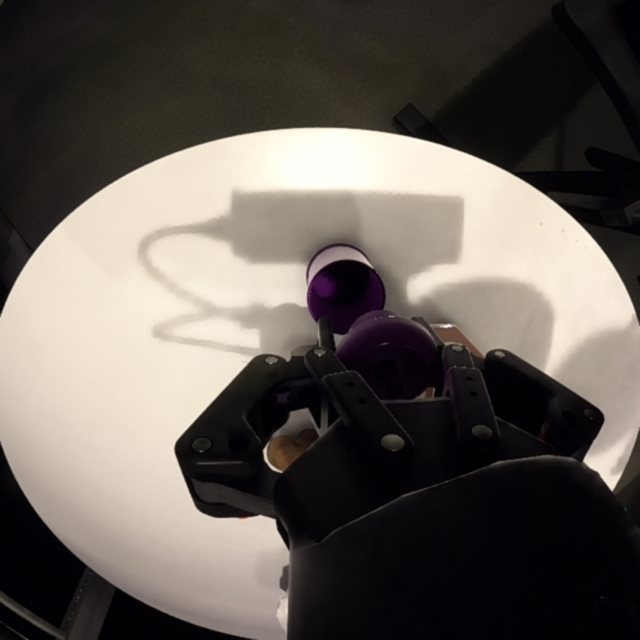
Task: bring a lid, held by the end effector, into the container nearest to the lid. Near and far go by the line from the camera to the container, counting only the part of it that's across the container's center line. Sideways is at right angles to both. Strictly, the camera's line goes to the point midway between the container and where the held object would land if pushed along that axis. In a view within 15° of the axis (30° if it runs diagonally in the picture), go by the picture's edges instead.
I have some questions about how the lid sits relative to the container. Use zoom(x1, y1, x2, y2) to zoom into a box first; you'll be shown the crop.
zoom(250, 270, 450, 470)
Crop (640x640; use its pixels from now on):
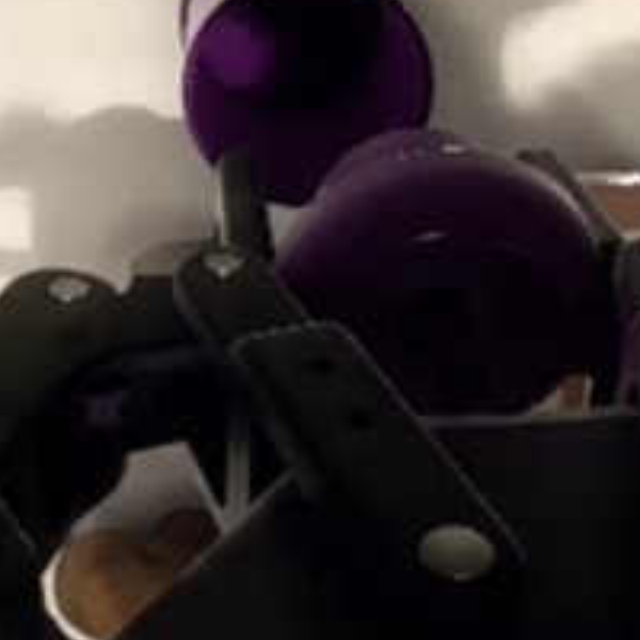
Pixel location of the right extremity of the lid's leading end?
(503, 180)
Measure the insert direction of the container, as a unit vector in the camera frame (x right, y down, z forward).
[-0.01, -0.36, 0.93]
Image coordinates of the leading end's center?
(410, 210)
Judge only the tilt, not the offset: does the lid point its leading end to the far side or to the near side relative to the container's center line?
near side
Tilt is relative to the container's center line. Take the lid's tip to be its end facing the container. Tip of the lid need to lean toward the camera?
No
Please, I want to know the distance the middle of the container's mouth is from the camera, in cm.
17.8 cm
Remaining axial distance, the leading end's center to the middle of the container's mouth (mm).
26.3 mm
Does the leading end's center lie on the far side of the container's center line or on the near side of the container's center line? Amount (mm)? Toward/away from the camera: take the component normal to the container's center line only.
far side, 14.3 mm
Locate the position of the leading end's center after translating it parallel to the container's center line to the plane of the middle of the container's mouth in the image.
(384, 148)
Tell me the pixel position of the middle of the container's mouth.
(309, 91)
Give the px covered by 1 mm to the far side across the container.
5.7
